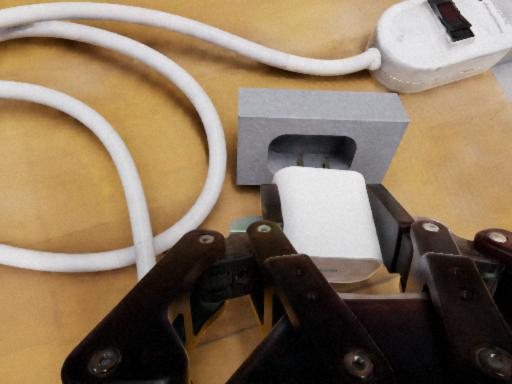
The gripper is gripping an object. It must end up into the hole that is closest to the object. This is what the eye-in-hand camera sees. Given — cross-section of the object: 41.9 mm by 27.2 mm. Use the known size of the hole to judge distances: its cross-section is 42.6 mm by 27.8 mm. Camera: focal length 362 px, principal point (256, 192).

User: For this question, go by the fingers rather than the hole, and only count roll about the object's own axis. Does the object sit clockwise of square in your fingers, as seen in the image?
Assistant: Yes

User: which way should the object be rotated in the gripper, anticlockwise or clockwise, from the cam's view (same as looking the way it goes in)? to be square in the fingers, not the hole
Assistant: anticlockwise

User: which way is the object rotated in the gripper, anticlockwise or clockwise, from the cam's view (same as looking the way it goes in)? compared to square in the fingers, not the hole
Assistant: clockwise

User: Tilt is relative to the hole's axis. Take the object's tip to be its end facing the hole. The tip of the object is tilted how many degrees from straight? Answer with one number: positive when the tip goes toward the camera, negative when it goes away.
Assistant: +8°

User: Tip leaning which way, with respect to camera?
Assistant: Toward the camera.

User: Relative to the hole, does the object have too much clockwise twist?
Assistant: Yes.

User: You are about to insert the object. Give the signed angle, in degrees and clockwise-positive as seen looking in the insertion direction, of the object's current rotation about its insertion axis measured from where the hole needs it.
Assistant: +6°

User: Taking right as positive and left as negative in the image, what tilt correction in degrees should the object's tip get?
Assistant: -2°

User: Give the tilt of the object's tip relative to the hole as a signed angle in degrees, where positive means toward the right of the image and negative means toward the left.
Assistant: +2°

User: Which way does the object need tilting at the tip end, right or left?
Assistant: Left
